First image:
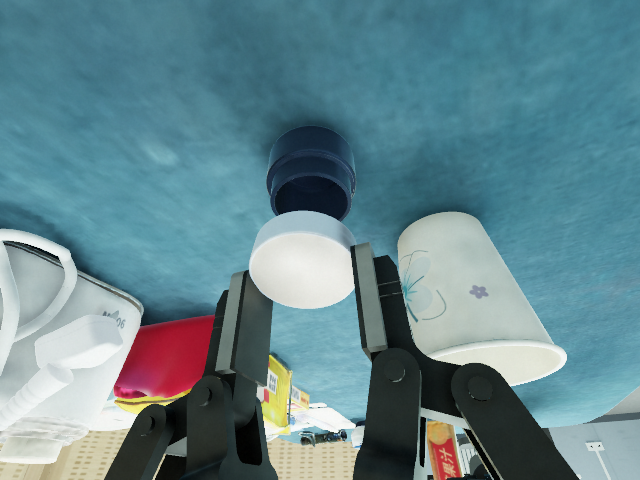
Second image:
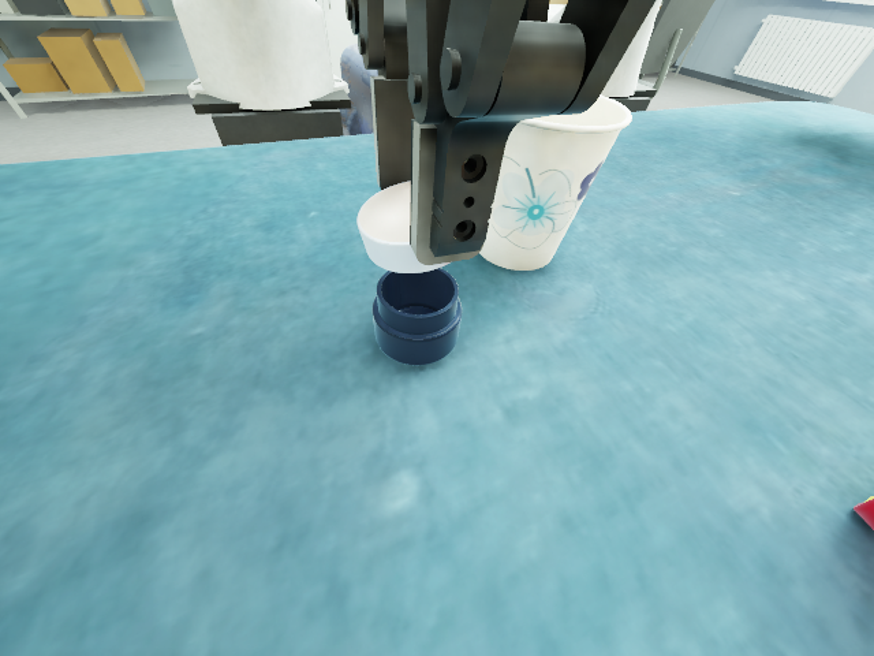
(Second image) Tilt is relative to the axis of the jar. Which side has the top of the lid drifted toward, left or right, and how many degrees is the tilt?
Left, 11°

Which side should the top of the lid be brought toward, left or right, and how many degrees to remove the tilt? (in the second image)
Right, 11°

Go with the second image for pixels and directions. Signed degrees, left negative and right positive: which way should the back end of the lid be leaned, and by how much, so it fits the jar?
+11°

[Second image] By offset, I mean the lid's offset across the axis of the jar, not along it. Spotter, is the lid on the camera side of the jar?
Yes

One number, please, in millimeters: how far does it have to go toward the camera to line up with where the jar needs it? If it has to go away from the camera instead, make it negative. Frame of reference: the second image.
-2 mm

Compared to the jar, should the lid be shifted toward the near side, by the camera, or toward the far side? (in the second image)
Toward the far side, 2 mm.

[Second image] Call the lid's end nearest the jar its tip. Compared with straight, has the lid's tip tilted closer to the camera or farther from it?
Farther from the camera.

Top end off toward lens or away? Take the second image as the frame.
toward

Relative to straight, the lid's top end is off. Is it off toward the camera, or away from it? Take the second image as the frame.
toward
